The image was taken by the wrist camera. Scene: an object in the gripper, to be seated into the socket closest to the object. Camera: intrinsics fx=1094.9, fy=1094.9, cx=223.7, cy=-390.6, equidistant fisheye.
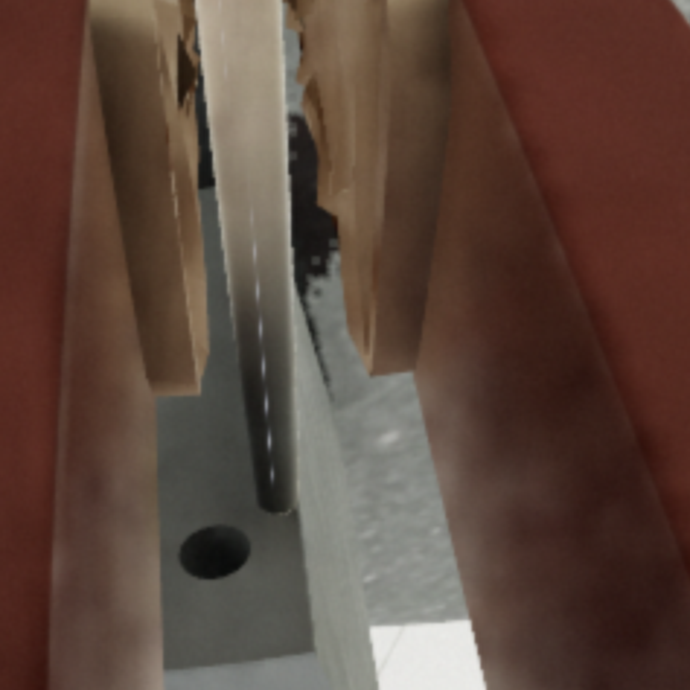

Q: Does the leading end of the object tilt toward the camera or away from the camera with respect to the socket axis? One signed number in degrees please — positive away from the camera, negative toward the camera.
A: 3
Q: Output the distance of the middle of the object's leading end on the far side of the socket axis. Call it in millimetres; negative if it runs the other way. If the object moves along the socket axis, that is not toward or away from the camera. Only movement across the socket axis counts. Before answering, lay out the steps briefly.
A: Leading end at (278, 506), socket at (214, 551)
Gap along the axis ≈ 2.3 mm
Pushed straight in, it lands at (283, 519)
Its miss has a component of 8.1 px away from the camera
Scale that way ≈ 7.67 px/mm
Offset = 8.1 / 7.67 = 1.1 mm
Final answer: 1.1
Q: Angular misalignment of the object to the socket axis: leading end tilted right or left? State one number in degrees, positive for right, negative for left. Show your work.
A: Leading end at (278, 506)
50 mm back along its center line: (244, 85)
If it were straight, that would be at (132, 97)
The difference has a component of 107.4 px right
At about 13.97 px/mm, that's 107.4 / 13.97 = 7.7 mm
Its back end leans asin(7.7 / 50) = 9° that way, so its leading end points left
Final answer: -9
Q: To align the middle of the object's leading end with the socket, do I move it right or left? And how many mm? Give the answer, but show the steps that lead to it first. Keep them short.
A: Leading end at (278, 506), socket at (214, 551)
Gap along the axis ≈ 2.3 mm
Pushed straight in, it lands at (283, 519)
Its miss has a component of 76.5 px right
Scale that way ≈ 10.59 px/mm
Offset = 76.5 / 10.59 = 7.2 mm
Final answer: 7.2 mm left
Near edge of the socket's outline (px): (224, 577)
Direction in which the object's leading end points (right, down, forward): [0.07, 0.99, 0.10]
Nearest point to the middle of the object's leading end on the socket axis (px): (208, 539)
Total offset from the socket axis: 7.3 mm
